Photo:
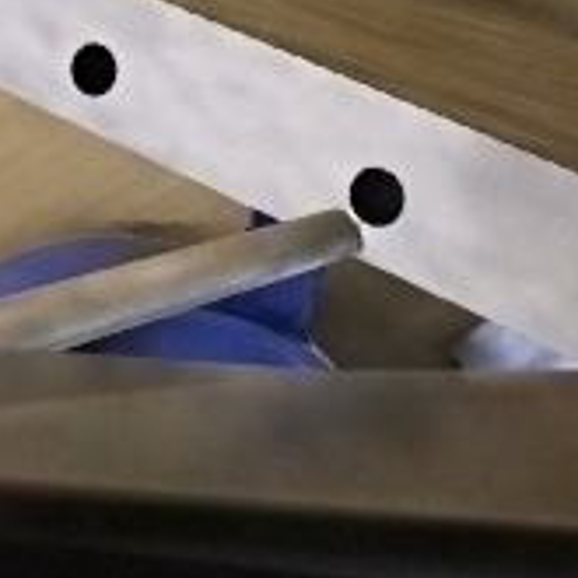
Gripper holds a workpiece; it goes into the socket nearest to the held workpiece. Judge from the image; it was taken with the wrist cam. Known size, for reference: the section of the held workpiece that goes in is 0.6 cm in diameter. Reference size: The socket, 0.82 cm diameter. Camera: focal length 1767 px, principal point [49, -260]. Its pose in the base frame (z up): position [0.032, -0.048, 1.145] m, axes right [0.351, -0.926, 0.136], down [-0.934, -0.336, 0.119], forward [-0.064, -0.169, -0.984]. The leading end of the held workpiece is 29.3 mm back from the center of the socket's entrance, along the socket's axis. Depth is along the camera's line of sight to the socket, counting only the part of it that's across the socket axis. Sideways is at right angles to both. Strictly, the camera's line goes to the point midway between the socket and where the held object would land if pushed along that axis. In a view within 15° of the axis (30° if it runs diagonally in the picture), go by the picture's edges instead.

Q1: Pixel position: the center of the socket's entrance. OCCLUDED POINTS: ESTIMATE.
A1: [376, 197]

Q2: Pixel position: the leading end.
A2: [356, 228]

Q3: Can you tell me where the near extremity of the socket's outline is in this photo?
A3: [403, 189]

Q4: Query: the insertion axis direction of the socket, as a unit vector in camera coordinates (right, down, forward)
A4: [0.50, 0.13, 0.85]

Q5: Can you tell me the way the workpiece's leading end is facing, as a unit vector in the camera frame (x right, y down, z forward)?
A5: [0.59, 0.09, 0.80]

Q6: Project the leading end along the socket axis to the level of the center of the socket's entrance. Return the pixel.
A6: [431, 205]

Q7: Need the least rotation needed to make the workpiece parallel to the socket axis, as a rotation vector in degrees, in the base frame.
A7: [5, 3, -3]

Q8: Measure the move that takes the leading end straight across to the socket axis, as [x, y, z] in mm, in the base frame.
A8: [-2.5, 5.7, -4.9]

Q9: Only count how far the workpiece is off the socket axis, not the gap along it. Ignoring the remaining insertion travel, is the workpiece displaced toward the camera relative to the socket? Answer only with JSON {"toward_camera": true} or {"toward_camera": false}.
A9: {"toward_camera": true}

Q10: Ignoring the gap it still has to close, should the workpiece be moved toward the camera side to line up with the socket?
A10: No

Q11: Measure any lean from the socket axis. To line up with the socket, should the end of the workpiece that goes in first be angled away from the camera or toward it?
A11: away

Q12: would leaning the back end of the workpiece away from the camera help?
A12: no

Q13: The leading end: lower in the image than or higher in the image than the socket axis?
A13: lower

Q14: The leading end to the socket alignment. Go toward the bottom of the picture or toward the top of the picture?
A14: up

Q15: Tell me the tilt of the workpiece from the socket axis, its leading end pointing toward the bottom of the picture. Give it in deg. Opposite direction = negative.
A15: 0
